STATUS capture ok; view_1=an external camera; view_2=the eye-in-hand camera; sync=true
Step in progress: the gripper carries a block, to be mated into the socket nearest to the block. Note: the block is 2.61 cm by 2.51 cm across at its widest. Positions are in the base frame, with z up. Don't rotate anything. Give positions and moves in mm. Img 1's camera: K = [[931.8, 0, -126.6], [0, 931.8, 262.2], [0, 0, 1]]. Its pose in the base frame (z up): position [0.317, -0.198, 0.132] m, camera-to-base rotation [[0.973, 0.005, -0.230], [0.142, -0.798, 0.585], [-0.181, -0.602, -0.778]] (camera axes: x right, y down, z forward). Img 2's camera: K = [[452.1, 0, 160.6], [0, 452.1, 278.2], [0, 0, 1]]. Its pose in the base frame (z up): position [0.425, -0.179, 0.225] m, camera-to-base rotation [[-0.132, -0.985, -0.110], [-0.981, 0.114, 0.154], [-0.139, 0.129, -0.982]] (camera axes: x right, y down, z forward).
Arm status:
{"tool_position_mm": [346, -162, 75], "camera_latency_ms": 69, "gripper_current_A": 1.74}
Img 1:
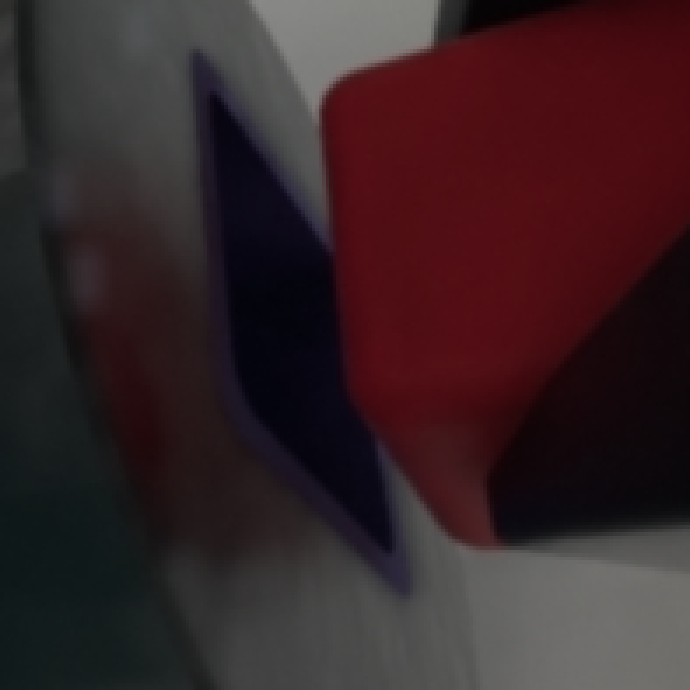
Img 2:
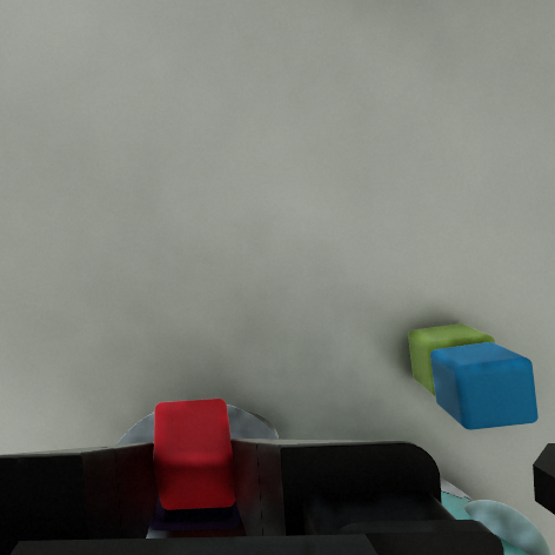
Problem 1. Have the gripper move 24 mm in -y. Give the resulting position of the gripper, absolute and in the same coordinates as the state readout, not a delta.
[346, -186, 75]
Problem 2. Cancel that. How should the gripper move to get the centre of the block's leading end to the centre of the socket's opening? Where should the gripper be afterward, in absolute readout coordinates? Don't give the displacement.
[342, -160, 72]
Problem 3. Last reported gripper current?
1.74 A
